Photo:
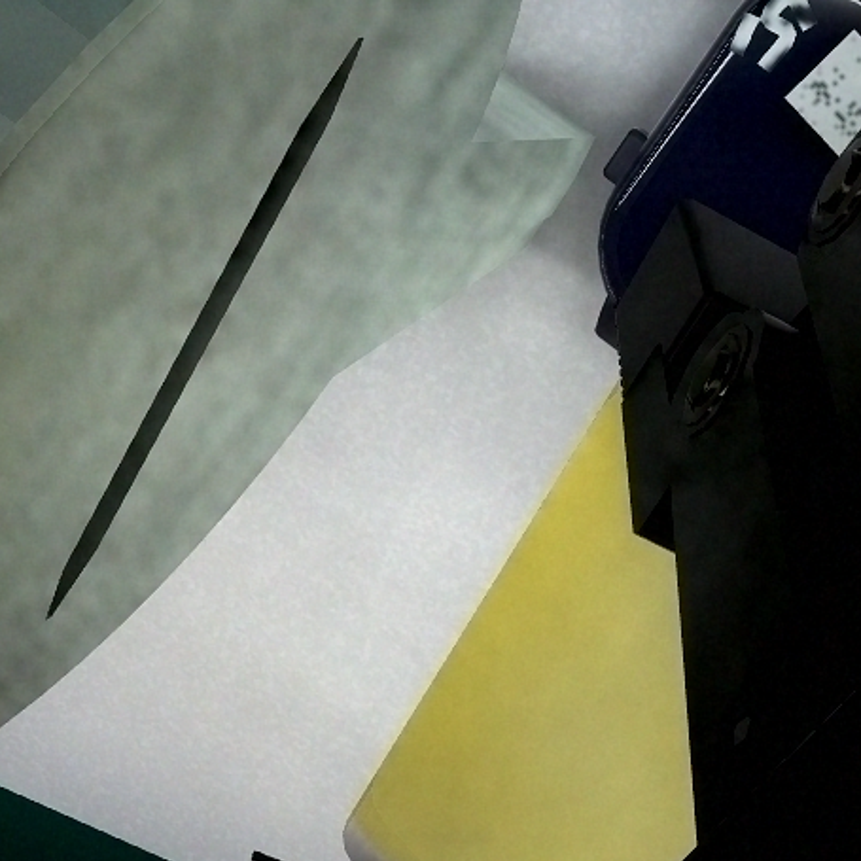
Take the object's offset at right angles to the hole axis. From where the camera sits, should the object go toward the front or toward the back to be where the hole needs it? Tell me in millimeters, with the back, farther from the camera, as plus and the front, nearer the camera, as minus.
-1.5 mm

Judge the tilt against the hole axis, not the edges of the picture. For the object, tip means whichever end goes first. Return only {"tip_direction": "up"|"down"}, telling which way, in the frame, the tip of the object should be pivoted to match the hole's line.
{"tip_direction": "down"}

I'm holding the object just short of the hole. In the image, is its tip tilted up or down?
Up

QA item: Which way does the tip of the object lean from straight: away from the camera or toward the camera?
The tip leans 17.8° away from the camera.
